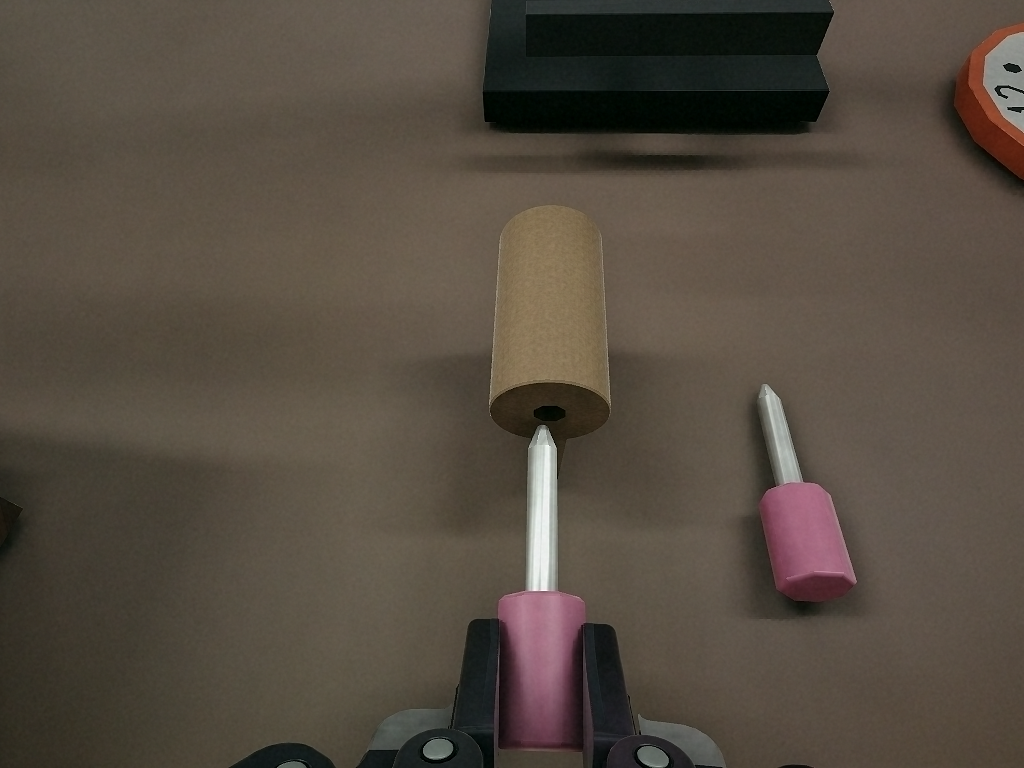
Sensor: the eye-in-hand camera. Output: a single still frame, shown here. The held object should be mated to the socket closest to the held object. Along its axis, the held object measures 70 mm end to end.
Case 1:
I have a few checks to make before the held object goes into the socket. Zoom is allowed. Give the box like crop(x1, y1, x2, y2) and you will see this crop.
crop(480, 390, 650, 560)
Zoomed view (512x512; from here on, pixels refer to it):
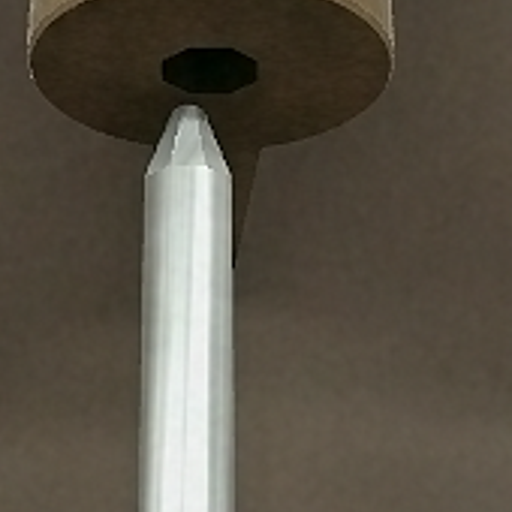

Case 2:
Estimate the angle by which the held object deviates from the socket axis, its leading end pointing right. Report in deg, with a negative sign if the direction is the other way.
0

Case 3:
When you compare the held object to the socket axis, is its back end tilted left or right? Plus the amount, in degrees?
0 deg

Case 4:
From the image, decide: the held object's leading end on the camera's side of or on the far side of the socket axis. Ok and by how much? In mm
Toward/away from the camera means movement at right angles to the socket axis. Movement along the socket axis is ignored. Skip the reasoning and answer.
Far side, 2.2 mm

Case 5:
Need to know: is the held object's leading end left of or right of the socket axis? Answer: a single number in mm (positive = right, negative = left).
-1.7

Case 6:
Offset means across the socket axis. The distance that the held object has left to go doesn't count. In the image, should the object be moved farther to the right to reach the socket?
Yes
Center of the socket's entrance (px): x=209, y=71
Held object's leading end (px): x=188, y=109
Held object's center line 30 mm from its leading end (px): x=186, y=463
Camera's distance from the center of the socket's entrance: 15.5 cm
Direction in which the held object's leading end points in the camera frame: [0.03, -0.85, 0.53]
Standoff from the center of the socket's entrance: 2.4 mm
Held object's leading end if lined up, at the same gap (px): x=209, y=96
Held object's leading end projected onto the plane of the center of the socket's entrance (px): x=188, y=83
